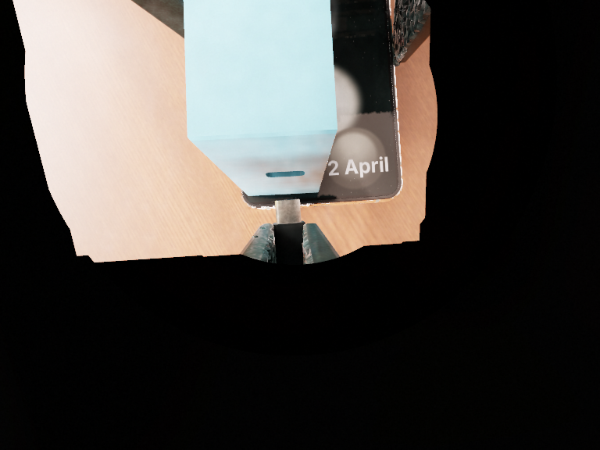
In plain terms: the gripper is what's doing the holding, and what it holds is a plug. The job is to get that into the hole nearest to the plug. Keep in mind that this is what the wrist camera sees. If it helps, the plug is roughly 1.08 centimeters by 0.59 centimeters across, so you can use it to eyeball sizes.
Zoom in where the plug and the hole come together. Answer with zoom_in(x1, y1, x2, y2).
zoom_in(210, 120, 380, 290)
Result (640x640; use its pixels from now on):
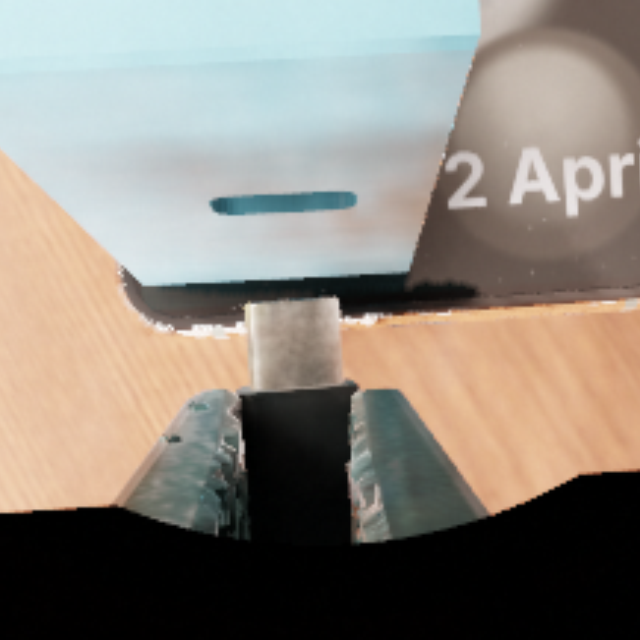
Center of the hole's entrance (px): (284, 203)
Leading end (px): (291, 300)
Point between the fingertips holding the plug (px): (300, 454)
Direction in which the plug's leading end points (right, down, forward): [-0.06, -0.99, -0.15]
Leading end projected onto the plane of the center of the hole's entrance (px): (287, 208)
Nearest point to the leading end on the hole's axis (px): (288, 296)
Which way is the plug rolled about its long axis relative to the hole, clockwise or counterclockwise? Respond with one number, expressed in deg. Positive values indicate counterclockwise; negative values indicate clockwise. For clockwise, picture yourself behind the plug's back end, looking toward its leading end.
-10
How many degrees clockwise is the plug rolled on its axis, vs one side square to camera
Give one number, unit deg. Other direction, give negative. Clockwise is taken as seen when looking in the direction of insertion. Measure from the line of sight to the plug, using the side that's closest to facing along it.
8
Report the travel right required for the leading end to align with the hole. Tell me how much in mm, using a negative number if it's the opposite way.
-0.2
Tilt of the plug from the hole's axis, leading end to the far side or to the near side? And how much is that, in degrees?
Near side, 12°
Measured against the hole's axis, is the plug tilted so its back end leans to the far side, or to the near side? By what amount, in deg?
Far side, 12°
